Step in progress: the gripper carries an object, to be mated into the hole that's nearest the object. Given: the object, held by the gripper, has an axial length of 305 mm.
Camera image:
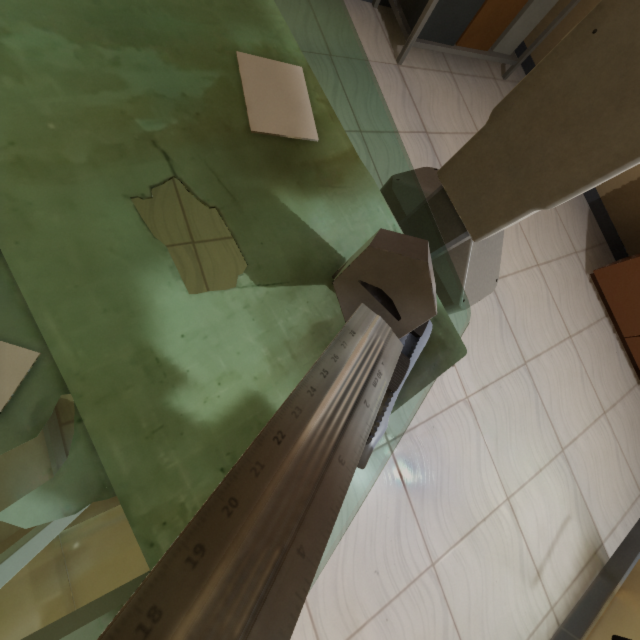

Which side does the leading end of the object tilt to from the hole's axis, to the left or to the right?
right
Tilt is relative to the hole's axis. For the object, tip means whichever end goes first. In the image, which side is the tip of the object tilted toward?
Right
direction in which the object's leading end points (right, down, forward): [0.44, -0.46, 0.77]
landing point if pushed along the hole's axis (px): (390,301)
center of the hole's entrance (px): (382,298)
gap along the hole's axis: 27.6 mm
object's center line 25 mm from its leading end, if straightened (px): (376,351)
